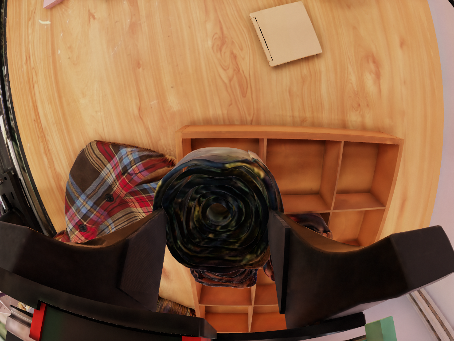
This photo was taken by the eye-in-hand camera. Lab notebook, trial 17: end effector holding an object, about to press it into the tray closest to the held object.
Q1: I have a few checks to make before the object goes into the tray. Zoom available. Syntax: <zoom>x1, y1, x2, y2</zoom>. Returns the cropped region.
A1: <zoom>110, 100, 280, 270</zoom>
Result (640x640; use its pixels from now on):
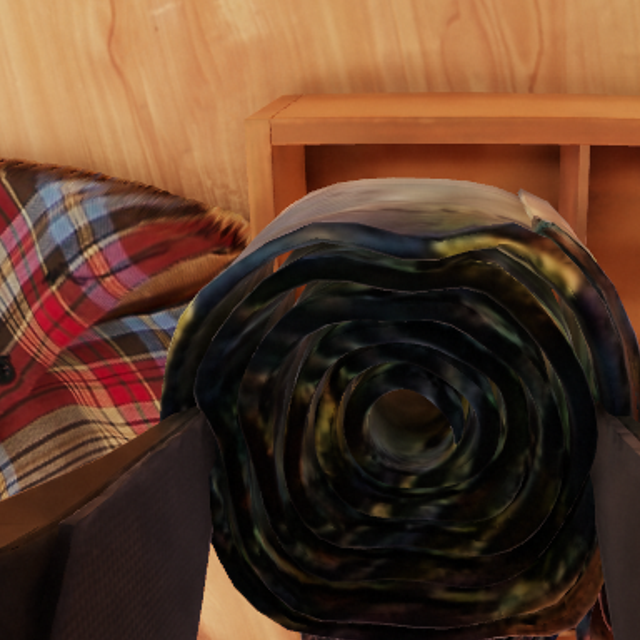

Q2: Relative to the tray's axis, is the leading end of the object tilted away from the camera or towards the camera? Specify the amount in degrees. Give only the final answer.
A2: 5° away

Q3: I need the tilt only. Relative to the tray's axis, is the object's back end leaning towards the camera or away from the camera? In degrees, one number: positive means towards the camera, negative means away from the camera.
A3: 5

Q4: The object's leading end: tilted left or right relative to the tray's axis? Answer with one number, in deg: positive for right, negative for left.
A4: 0
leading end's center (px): [420, 345]
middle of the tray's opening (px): [425, 291]
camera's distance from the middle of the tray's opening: 22.9 cm
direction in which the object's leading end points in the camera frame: [0.02, -0.24, 0.97]
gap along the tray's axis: 34 mm
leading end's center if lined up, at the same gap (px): [419, 342]
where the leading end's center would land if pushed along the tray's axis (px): [427, 293]
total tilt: 5°
